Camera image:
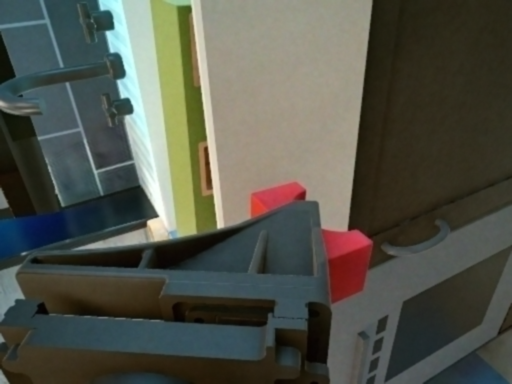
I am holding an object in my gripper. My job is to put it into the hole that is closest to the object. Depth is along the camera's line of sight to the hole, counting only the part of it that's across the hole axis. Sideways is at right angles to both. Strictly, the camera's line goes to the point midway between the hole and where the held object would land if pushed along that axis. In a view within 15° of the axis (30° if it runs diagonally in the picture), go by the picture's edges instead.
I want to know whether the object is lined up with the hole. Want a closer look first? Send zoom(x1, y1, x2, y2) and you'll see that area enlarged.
zoom(120, 80, 360, 320)
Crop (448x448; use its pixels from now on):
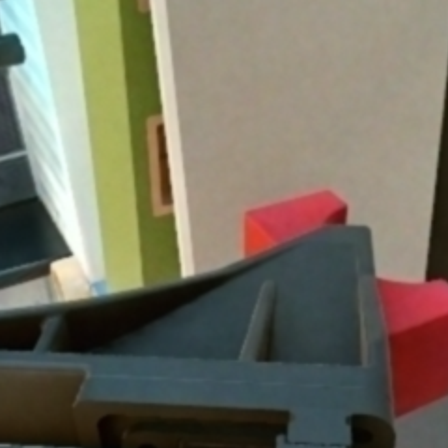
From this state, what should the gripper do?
Move the object 3.6 mm closer to the camera. Then guide it straight in.
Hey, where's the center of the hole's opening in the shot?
(200, 157)
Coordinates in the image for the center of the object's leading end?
(284, 241)
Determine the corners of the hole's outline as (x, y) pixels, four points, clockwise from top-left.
(156, 124), (240, 107), (240, 186), (161, 206)
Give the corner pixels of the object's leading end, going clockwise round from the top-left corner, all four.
(242, 210), (328, 187), (322, 268), (241, 294)
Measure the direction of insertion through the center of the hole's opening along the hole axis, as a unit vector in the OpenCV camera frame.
[-0.47, -0.47, 0.75]
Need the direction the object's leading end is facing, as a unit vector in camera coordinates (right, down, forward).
[-0.47, -0.46, 0.75]
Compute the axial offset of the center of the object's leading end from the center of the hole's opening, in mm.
53.9
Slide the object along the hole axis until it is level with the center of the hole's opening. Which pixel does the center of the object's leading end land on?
(206, 163)
